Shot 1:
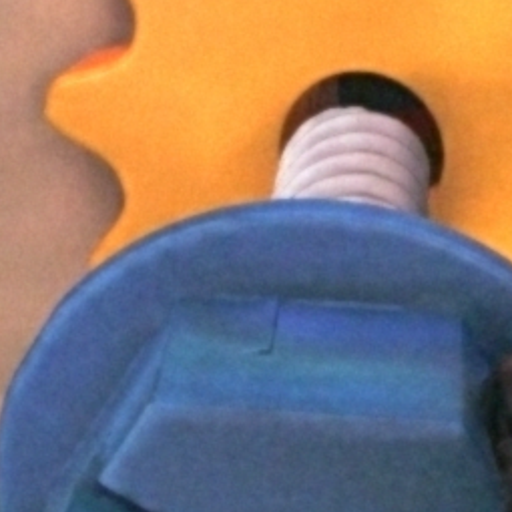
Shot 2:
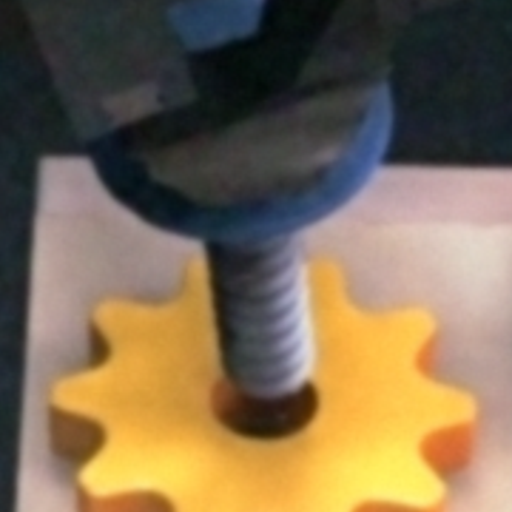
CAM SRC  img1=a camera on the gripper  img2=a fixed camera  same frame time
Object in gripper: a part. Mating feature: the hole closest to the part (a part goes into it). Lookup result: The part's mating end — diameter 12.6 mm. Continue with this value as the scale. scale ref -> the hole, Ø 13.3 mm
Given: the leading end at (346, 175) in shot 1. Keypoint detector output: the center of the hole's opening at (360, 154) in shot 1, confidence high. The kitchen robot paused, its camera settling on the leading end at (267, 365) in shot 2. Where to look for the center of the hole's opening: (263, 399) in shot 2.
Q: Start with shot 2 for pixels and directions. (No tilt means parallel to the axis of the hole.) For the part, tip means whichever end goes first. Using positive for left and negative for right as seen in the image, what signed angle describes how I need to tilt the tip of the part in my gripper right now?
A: 6°

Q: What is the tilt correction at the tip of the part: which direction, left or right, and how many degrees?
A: Left, 6°

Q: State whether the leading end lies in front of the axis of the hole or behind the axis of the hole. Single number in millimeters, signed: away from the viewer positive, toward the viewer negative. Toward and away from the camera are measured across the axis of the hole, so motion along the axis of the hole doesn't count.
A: 0

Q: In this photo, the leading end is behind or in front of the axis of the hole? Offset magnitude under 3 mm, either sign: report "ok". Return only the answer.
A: ok

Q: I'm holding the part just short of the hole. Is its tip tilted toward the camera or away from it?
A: Away from the camera.

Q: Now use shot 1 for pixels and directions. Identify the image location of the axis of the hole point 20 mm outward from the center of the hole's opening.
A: (300, 234)

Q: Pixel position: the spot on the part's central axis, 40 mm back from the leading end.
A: (312, 436)

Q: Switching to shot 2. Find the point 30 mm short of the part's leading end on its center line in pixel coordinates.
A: (247, 213)

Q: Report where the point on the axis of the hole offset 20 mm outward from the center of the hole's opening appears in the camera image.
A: (270, 283)

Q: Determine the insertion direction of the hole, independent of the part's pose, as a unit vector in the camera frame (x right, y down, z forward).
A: [-0.03, 0.66, 0.75]

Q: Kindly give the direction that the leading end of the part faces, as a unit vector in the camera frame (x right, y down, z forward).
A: [0.08, 0.54, 0.84]

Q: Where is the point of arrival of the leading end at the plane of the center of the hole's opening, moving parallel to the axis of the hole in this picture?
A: (265, 401)

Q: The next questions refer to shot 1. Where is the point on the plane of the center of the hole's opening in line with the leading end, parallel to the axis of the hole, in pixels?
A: (364, 152)

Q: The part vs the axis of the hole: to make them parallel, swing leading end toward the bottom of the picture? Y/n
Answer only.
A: yes

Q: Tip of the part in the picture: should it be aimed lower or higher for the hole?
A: lower
